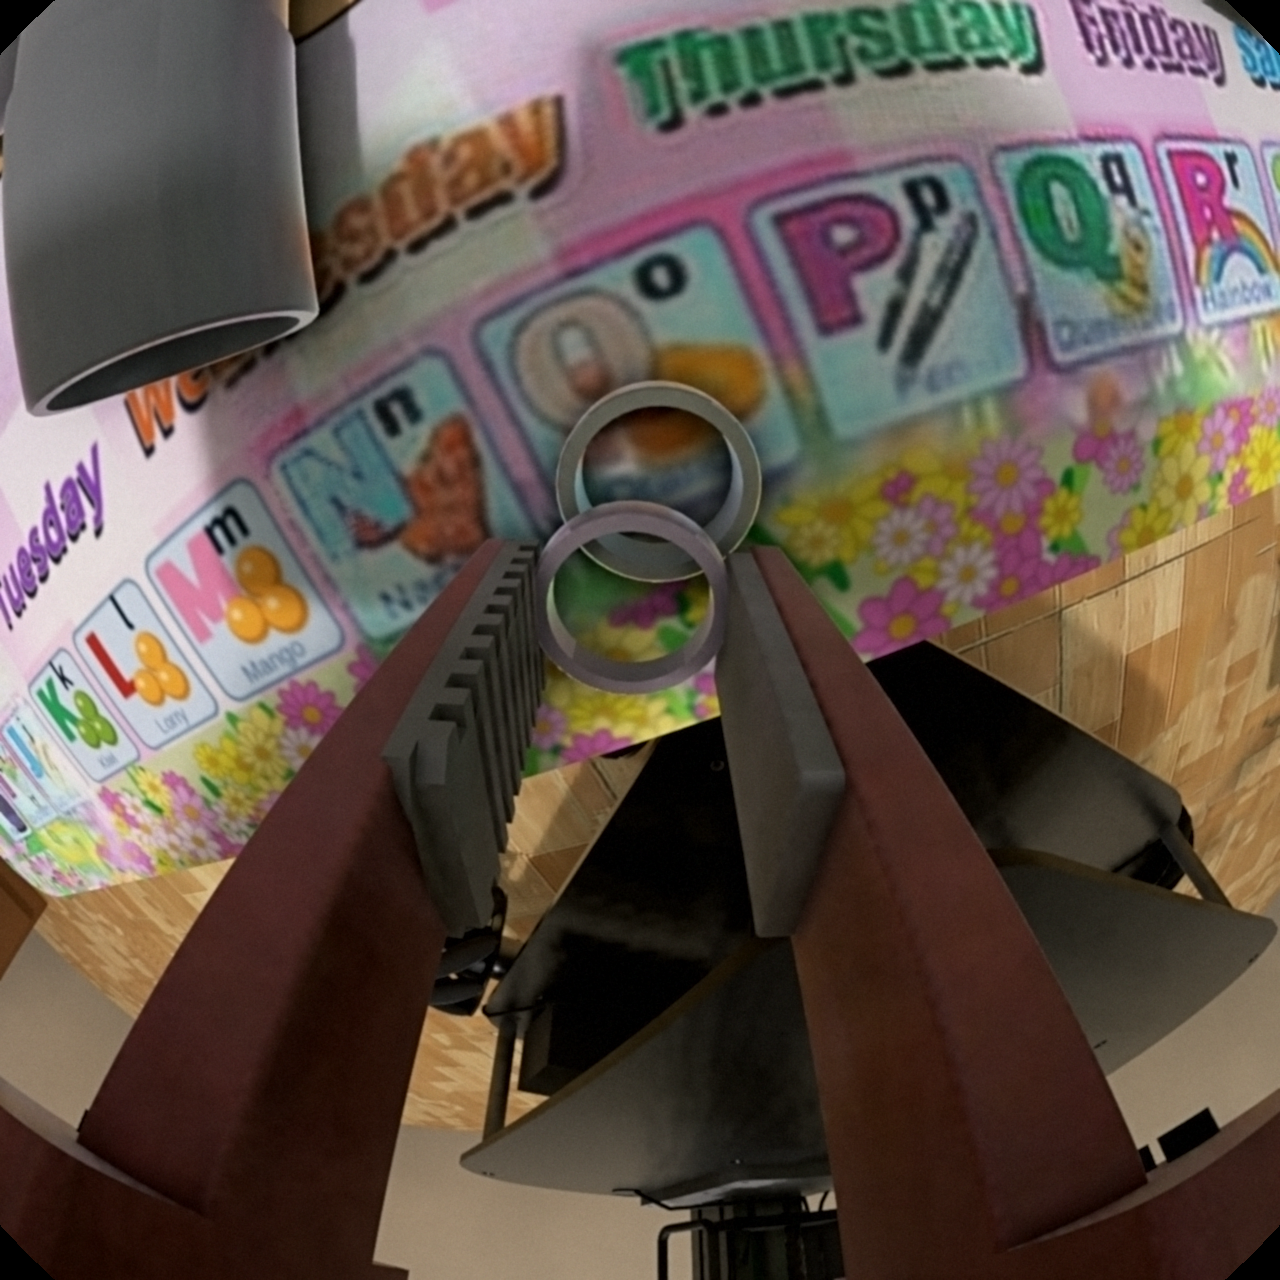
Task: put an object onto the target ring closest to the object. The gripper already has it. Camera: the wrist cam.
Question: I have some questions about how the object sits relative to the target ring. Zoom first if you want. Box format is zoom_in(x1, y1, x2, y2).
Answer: zoom_in(330, 270, 950, 890)
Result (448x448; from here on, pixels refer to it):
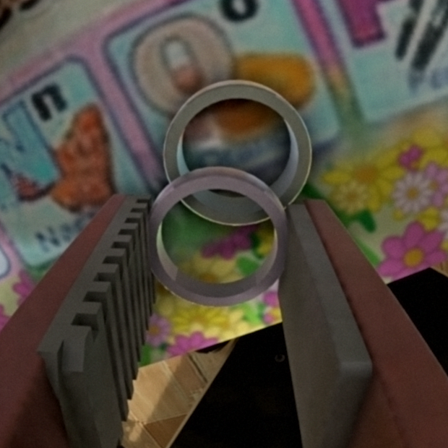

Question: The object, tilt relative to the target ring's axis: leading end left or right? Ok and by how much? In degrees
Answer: 0 degrees

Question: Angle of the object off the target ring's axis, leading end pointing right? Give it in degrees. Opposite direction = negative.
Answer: 0

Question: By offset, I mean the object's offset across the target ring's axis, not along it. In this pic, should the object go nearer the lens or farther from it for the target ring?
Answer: Nearer

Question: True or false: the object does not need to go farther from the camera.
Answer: True

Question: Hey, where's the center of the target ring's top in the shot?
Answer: (237, 157)

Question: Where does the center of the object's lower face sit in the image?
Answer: (217, 234)

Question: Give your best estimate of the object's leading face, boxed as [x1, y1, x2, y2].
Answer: [148, 166, 287, 293]

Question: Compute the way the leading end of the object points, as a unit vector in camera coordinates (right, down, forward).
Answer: [0.01, -0.48, 0.88]

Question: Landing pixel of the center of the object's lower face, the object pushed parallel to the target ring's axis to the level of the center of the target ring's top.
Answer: (217, 229)

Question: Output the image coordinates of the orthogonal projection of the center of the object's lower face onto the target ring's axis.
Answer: (238, 160)
